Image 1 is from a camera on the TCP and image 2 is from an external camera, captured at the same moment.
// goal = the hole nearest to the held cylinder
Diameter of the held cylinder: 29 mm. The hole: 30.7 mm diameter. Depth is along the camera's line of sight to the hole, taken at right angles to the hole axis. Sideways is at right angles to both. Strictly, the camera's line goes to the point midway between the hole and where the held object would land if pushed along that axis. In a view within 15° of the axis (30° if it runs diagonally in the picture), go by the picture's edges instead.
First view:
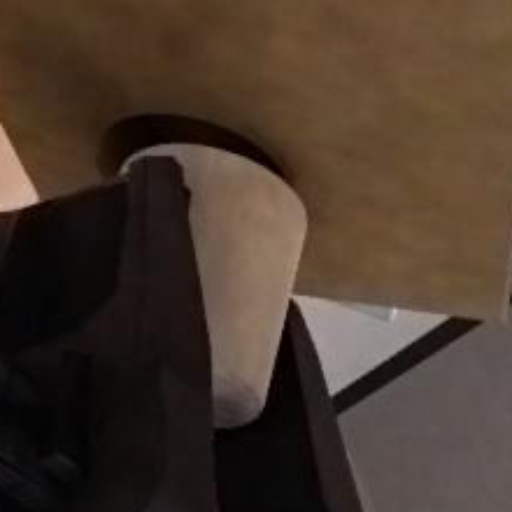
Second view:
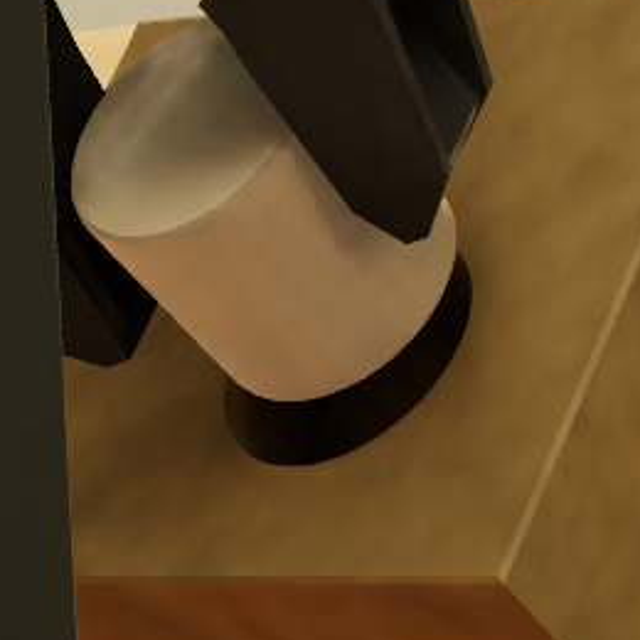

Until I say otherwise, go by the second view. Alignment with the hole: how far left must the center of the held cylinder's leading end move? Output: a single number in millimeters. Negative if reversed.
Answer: +3.6
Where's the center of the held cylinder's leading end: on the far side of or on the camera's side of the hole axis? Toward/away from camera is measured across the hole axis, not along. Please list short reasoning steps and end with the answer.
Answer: The second view: leading end at (341, 290), hole at (346, 346)
The first view: leading end at (213, 198), hole at (190, 177)
Let g be the gap along the axis, d the offset away from the second view's camera, and s the offset to the right in the second view
s ≈ 3.6 mm
In the second view it looks 4.6 mm out along the axis: 0.8 g + 0.61 d = 4.6
In the first view it looks 1.9 mm out along the axis: 0.84 g - 0.51 d + 0.15 s = 1.9
Solving: g = 3.5 mm, d = 3.0 mm
So: Far side
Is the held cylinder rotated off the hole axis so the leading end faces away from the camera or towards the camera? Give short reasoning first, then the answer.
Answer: If it were straight, the held cylinder would be seen about 53° from end-on
It's seen about 51° from end-on
Its tail end leans 53 - 51 = 2° towards the camera, so its leading end points away from the camera
So: Away
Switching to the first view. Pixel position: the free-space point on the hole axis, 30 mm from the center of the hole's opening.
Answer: (135, 356)
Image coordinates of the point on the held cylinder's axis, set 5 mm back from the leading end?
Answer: (204, 226)
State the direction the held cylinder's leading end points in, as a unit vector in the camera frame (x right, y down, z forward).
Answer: [0.26, -0.78, 0.57]
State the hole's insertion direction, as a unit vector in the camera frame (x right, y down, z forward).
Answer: [0.24, -0.77, 0.59]
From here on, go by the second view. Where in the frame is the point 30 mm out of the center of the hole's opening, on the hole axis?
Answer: (186, 172)
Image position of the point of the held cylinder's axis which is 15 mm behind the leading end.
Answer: (264, 208)
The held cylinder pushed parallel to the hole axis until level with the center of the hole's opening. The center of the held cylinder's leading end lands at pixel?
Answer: (359, 310)
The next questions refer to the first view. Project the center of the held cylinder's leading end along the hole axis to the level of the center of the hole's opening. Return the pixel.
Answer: (218, 179)
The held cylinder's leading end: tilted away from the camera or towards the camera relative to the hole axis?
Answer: Towards
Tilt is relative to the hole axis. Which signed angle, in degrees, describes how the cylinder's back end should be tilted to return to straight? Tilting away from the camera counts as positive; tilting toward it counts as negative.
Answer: -2°
